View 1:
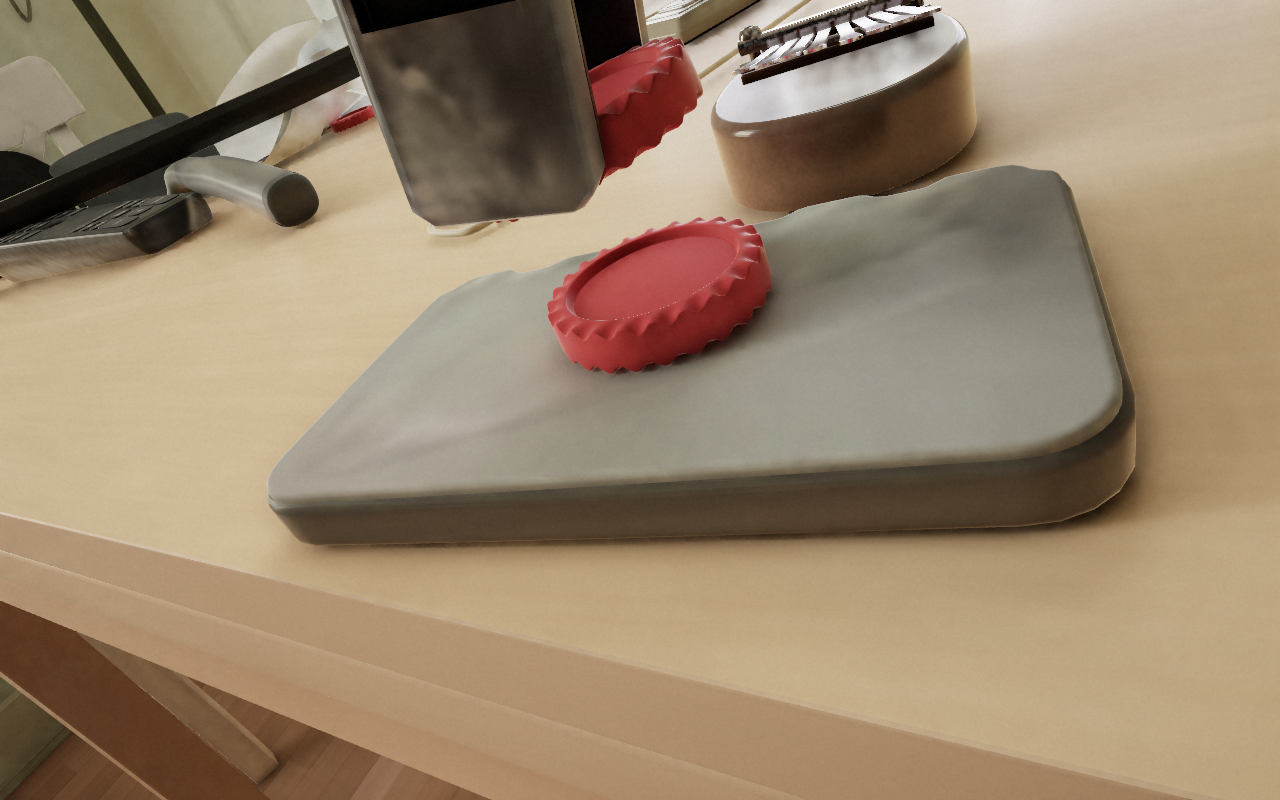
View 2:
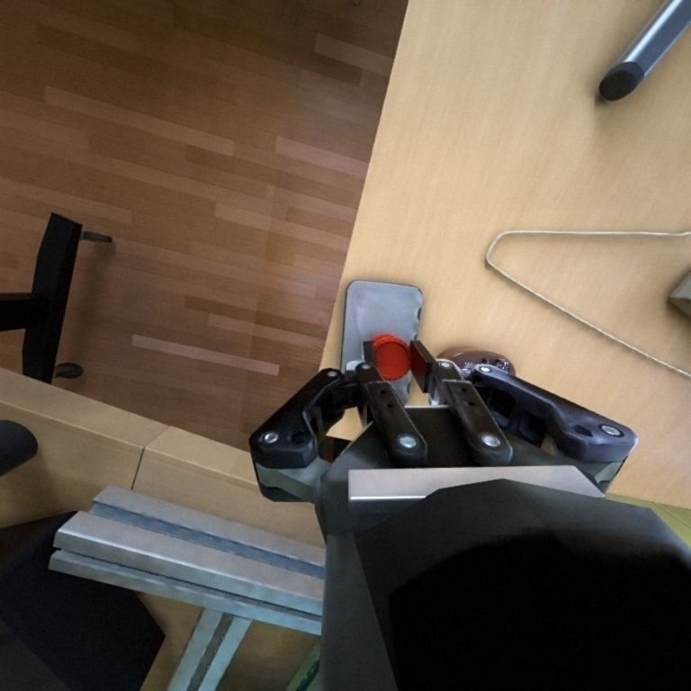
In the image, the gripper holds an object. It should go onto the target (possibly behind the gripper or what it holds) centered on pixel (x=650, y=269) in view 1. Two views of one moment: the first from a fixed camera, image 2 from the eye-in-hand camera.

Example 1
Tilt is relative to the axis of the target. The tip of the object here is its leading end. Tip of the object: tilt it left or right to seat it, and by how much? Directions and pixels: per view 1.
Left by 8.8°
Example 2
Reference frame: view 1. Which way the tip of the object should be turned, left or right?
It should be turned to the left.
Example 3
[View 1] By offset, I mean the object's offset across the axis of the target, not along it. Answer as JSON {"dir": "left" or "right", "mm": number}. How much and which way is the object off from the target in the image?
{"dir": "left", "mm": 1.7}
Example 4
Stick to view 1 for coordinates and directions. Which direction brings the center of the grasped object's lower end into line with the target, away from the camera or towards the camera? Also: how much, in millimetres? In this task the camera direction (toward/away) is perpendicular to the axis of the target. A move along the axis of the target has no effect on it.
Away, 0.4 mm
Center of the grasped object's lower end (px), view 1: [591, 151]
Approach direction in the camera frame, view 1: [0.34, 0.78, 0.52]
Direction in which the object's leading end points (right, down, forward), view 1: [0.47, 0.72, 0.51]
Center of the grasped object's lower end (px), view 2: [389, 358]
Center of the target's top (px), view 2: [385, 353]
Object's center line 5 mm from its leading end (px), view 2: [390, 359]
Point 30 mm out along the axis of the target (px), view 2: [394, 365]
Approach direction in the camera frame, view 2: [-0.04, -0.23, 0.97]
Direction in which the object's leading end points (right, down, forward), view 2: [0.02, -0.09, 1.00]
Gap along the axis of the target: 18.2 mm
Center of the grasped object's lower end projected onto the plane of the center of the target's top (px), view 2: [384, 351]
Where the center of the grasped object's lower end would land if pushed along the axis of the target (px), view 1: [639, 274]
